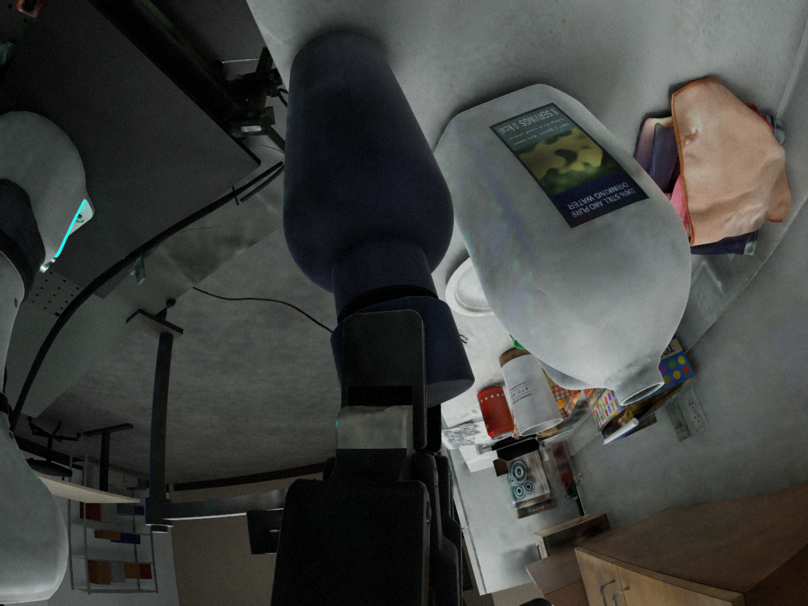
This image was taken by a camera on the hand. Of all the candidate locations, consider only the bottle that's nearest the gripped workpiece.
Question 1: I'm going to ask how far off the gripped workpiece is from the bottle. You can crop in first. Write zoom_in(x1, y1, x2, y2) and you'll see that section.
zoom_in(310, 240, 480, 410)
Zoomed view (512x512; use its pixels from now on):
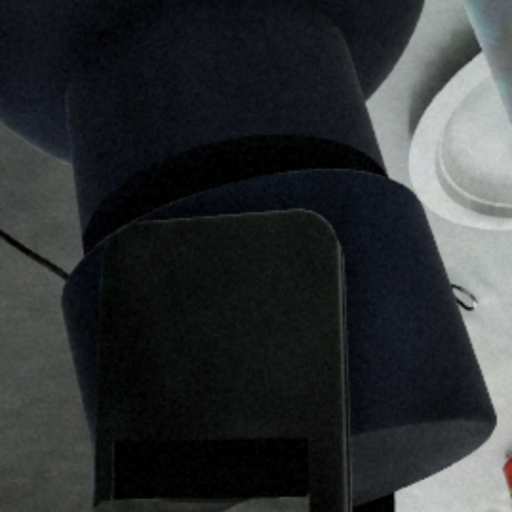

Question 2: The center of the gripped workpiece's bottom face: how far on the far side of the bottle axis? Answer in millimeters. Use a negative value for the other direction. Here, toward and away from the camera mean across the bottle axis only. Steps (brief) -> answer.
Leading end at [243, 260], bottle at [240, 230]
Gap along the axis ≈ 4.1 mm
Pushed straight on, it lands at [236, 229]
Its miss has a component of 1.7 px towards the camera
Scale that way ≈ 4.51 px/mm
Offset = 1.7 / 4.51 = 0.4 mm
Final answer: -0.4

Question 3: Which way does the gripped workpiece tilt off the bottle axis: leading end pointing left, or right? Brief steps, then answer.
Leading end at [243, 260]
10 mm back along its center line: [266, 340]
If it were straight, that would be at [260, 337]
The difference has a component of 5.2 px right
At about 9.13 px/mm, that's 5.2 / 9.13 = 0.6 mm
Its rear end leans asin(0.6 / 10) = 3° that way, so its leading end points left
Final answer: Left

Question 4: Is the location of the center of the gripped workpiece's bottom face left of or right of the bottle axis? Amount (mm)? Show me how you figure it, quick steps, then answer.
Leading end at [243, 260], bottle at [240, 230]
Gap along the axis ≈ 4.1 mm
Pushed straight on, it lands at [236, 229]
Its miss has a component of 3.3 px left
Scale that way ≈ 8.68 px/mm
Offset = 3.3 / 8.68 = 0.4 mm
Final answer: 0.4 mm left

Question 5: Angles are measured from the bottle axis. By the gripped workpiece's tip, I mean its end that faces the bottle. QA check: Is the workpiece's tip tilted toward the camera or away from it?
The tip is tilted 8° toward the camera.

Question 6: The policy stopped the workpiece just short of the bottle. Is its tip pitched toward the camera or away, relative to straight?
Its tip is pitched toward the camera.
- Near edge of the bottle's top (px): [220, 139]
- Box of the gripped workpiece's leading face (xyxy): [59, 164, 421, 335]
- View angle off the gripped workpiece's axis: 68°
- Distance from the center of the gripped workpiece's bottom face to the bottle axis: 0.5 mm
